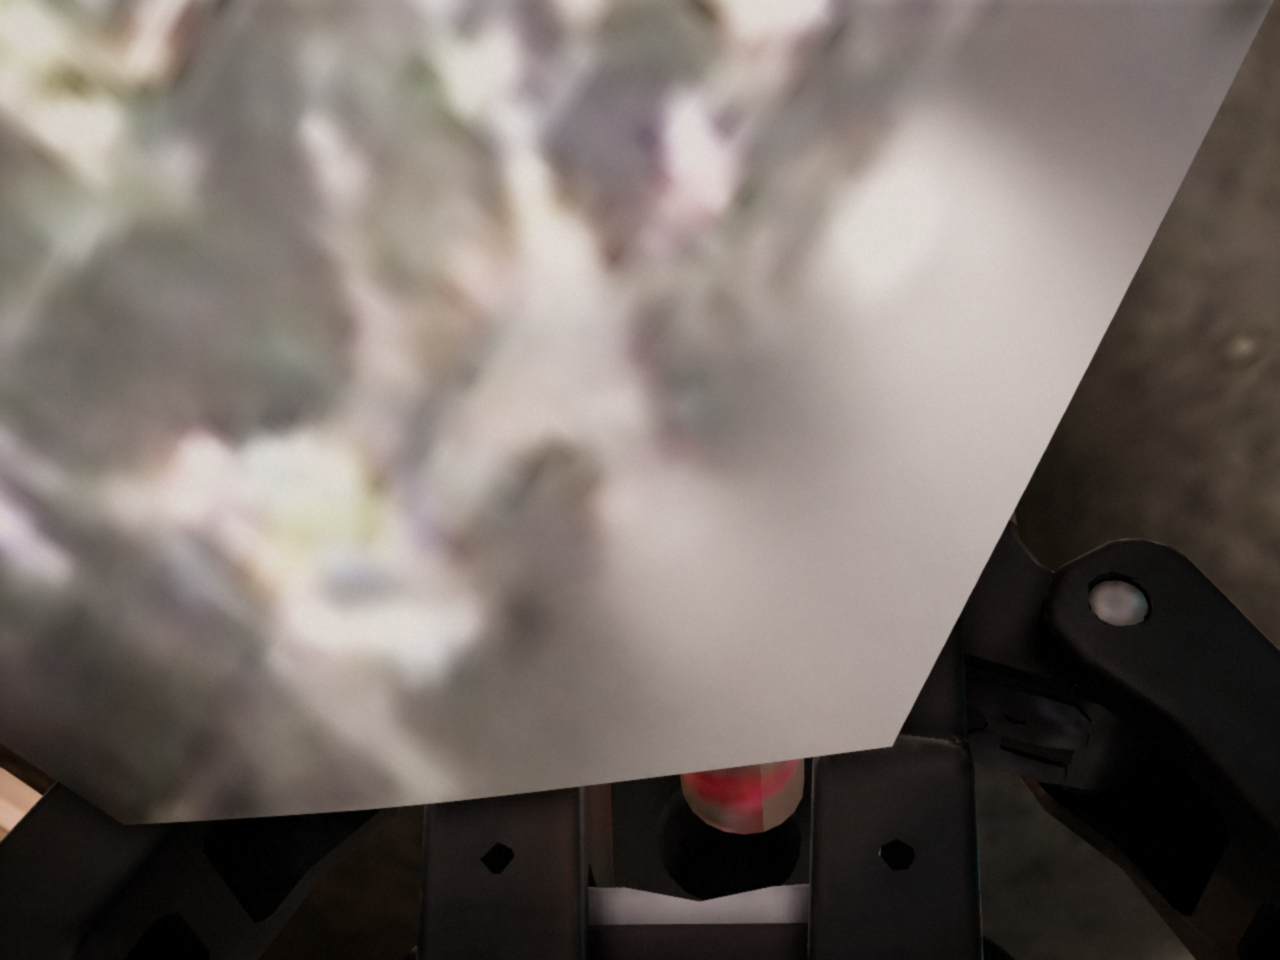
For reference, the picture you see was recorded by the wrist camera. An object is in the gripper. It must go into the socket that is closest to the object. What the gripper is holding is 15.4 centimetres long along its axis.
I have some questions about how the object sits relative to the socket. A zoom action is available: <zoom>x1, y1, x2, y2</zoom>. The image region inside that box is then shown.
<zoom>600, 590, 930, 920</zoom>
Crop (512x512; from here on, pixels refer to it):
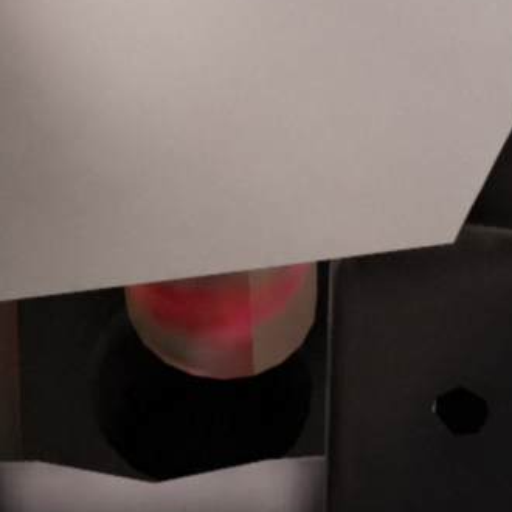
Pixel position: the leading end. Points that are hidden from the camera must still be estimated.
(220, 296)
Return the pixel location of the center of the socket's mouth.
(198, 382)
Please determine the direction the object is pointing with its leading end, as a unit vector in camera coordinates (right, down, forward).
[0.10, 0.67, 0.74]
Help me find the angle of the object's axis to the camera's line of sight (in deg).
31
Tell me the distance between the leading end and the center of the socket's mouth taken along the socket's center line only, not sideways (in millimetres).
3.8
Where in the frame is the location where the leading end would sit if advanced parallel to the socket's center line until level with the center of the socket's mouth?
(222, 311)
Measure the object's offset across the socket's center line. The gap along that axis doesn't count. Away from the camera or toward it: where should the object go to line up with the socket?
Toward it
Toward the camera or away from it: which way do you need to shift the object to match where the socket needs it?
Toward
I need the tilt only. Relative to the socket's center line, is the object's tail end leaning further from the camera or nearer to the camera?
further
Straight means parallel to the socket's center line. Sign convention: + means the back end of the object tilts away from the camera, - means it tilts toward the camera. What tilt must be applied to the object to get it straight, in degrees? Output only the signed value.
-7
